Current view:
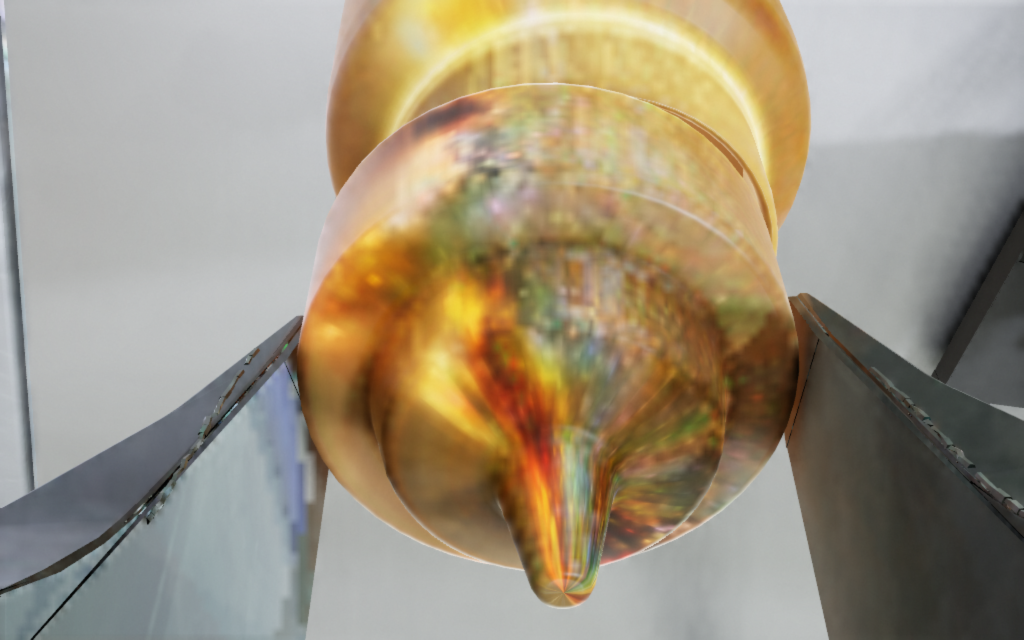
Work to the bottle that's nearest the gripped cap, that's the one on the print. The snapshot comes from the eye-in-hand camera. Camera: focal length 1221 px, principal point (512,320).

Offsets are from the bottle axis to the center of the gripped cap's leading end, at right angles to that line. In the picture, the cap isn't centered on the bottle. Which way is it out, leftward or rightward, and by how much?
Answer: Leftward, 5.0 mm
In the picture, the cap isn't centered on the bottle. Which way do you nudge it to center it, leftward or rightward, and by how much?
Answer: Rightward, 5.0 mm
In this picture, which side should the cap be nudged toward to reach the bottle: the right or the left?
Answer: It should be nudged toward the right.
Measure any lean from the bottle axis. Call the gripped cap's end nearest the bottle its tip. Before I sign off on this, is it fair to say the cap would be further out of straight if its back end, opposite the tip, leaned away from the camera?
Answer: No
